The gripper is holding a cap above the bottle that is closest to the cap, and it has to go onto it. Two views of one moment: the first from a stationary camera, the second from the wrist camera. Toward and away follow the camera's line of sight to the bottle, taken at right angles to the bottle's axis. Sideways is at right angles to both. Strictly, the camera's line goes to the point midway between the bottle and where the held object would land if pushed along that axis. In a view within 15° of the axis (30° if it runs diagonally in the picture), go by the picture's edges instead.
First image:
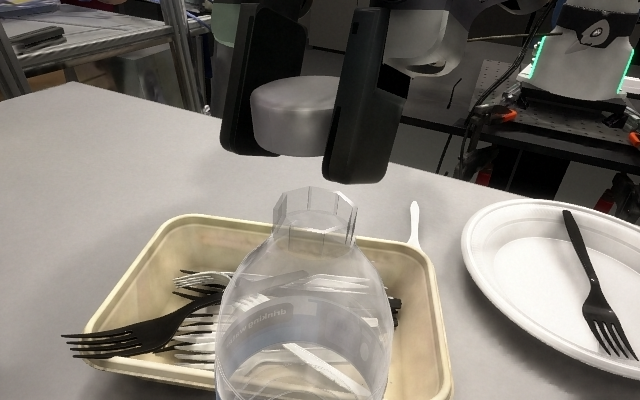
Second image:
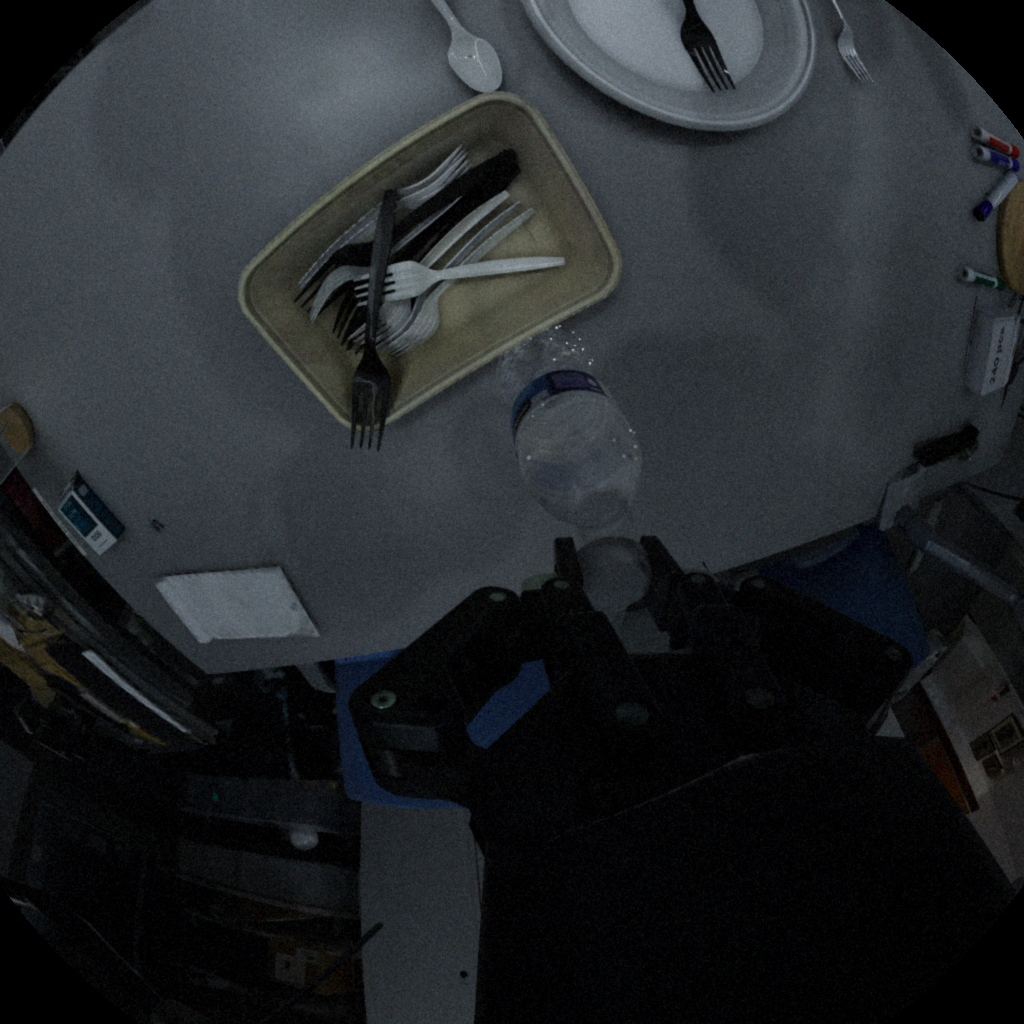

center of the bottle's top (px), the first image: (316, 207)
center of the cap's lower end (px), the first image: (310, 134)
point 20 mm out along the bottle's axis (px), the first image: (322, 143)
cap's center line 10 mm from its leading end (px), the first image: (309, 98)
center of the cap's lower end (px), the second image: (608, 562)
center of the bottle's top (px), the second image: (607, 527)
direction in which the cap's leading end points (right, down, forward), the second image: [0.01, -0.68, 0.73]
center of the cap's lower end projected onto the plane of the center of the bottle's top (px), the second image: (596, 526)
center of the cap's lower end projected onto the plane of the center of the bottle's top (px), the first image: (305, 199)
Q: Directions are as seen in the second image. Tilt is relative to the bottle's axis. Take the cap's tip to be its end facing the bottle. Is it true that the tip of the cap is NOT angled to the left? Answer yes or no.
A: yes
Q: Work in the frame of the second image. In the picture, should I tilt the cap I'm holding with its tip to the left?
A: Yes
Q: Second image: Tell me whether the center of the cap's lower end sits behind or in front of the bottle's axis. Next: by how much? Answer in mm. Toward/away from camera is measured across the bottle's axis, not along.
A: in front, 2.9 mm
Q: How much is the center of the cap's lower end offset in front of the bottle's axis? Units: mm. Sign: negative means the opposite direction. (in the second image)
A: 2.9
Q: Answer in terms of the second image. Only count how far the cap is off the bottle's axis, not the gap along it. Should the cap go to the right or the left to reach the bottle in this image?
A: The right
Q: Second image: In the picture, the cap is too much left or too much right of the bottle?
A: Too much left
